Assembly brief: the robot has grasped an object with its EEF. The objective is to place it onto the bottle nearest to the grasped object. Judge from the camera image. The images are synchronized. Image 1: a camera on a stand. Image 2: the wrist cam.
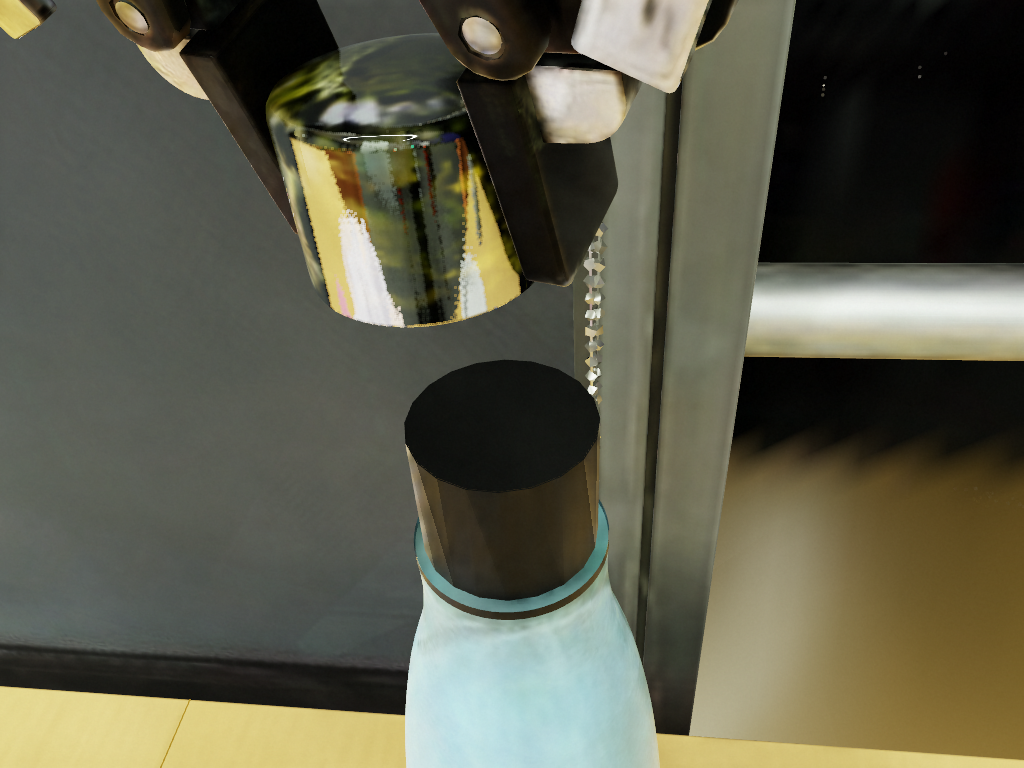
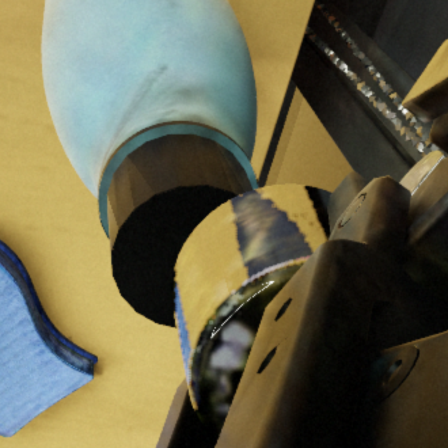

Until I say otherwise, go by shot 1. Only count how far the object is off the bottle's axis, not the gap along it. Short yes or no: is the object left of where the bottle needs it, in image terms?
Yes

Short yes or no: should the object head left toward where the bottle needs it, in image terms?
No

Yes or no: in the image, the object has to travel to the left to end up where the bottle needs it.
No

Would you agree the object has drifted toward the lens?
No

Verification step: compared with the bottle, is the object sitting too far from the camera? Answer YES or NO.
YES

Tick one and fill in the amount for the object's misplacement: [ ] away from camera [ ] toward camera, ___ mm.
Away from camera, 12.2 mm
